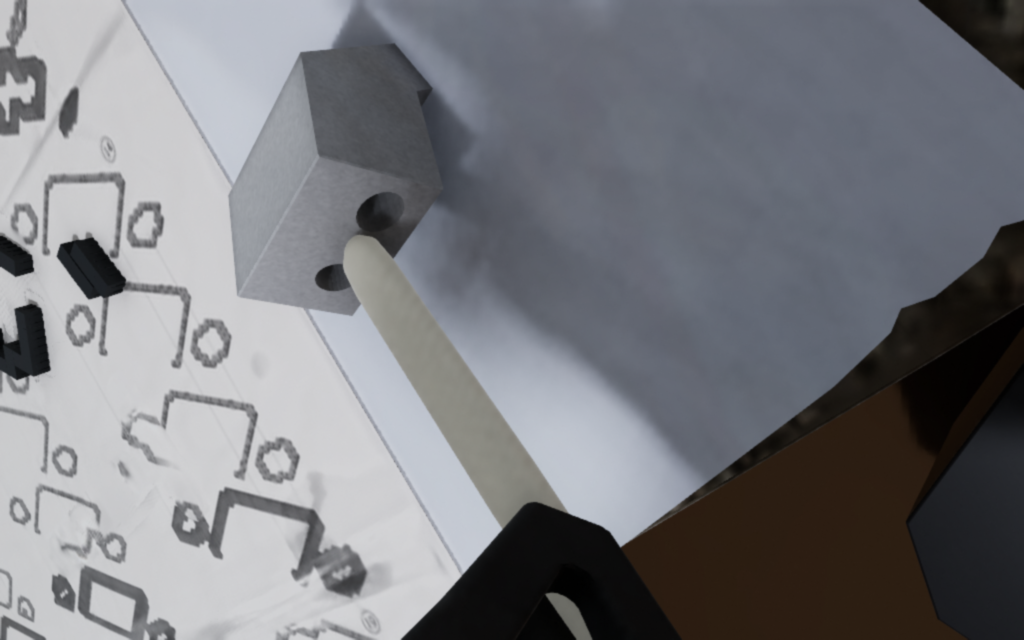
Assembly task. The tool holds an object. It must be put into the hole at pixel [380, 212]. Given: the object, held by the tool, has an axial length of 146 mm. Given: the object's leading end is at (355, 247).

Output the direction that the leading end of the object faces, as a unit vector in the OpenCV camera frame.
[-0.47, -0.59, 0.65]

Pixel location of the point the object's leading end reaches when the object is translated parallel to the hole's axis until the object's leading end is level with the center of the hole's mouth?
(353, 241)

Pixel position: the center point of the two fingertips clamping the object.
(548, 549)

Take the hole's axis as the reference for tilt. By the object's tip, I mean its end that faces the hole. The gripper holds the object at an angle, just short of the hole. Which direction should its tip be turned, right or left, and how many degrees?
Right, 15 degrees

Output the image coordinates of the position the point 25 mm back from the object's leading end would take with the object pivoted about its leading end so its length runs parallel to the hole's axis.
(372, 337)

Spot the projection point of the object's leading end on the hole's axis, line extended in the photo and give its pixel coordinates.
(381, 219)

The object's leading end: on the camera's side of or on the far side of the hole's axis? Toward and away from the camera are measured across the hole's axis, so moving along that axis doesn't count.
far side

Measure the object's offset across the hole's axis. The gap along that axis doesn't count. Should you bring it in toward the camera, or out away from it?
In toward the camera

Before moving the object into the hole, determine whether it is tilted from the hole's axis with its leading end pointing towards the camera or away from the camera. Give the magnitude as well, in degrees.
12° away

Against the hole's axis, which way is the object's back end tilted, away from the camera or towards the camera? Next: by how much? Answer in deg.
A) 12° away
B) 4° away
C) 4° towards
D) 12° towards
D
